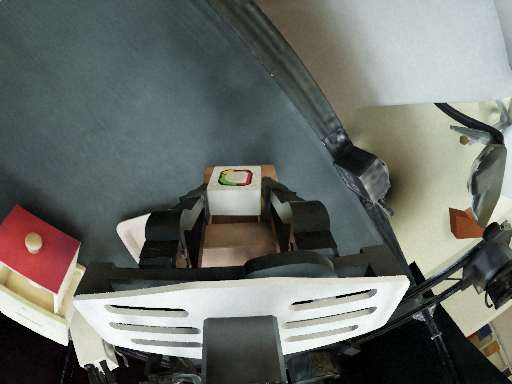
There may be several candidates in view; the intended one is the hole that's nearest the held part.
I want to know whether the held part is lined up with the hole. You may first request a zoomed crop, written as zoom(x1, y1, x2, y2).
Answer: zoom(180, 150, 280, 250)
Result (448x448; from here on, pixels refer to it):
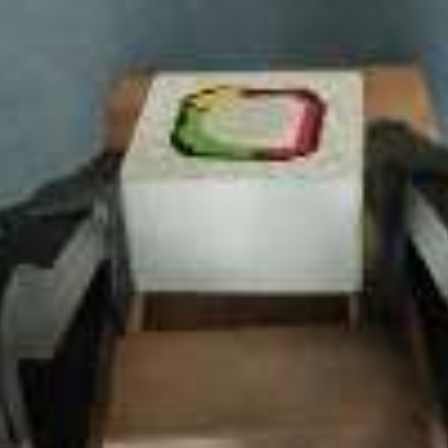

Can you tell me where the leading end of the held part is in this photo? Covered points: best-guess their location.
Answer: (255, 231)

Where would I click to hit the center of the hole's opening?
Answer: (241, 253)

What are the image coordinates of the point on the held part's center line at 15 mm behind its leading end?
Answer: (250, 156)

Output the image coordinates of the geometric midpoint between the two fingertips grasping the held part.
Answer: (251, 163)

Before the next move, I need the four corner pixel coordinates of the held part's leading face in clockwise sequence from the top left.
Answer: (165, 177), (362, 177), (362, 295), (132, 294)

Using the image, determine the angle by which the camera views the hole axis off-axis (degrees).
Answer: 50

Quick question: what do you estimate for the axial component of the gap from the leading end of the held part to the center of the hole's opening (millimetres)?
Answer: 5

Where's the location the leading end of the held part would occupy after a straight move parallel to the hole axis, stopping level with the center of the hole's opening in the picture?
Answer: (256, 252)

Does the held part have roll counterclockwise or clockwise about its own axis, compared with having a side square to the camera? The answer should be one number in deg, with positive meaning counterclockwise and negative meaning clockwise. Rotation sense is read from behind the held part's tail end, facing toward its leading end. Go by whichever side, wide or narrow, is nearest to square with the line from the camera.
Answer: -6

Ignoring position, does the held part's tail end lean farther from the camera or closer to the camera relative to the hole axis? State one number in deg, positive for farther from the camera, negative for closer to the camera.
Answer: 6

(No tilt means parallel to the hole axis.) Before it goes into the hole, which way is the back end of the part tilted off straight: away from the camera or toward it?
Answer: The back end is tilted 6° away from the camera.

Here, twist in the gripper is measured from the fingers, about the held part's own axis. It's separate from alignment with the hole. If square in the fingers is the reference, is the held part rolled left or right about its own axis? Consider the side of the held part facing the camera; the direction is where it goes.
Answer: left
